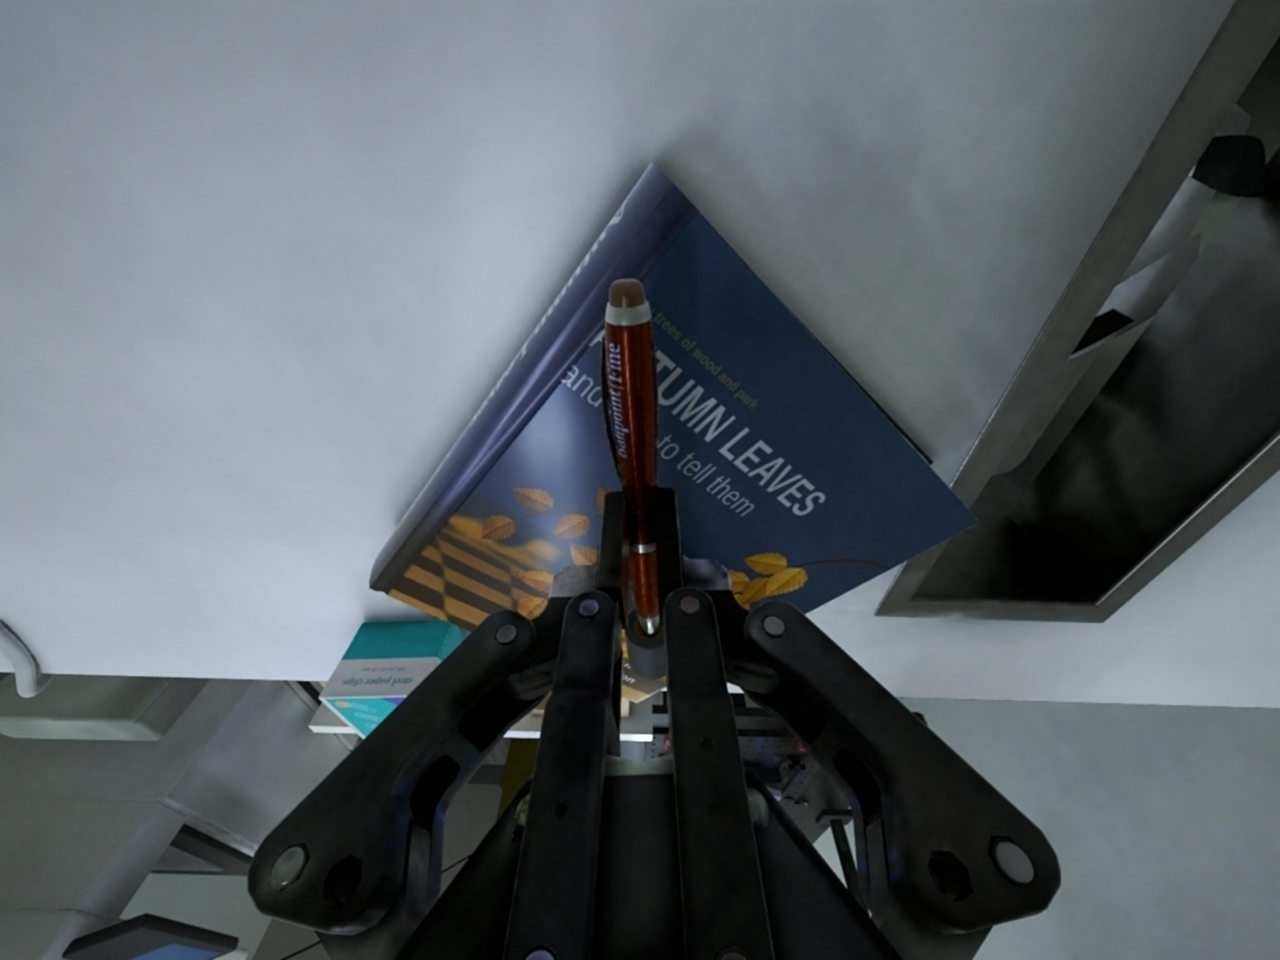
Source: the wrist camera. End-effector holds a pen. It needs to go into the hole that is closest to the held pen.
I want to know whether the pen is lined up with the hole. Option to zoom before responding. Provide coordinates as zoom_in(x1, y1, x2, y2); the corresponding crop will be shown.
zoom_in(590, 550, 690, 650)
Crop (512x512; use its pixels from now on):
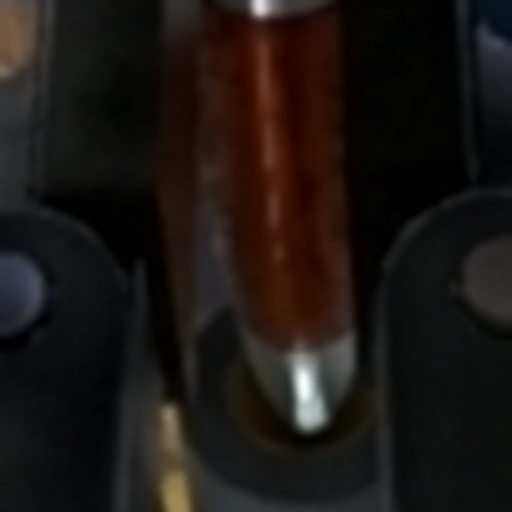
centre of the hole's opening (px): (304, 386)
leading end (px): (307, 410)
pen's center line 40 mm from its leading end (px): (282, 80)
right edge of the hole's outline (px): (376, 381)
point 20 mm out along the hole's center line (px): (293, 235)
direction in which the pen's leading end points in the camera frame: [0.06, 0.79, 0.61]
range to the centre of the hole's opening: 19.5 cm
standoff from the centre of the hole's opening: 2.9 mm
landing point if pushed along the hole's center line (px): (309, 430)

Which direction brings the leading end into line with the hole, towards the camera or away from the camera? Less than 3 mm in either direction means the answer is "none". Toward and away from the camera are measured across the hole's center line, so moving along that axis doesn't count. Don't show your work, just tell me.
away
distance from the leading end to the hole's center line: 4.1 mm
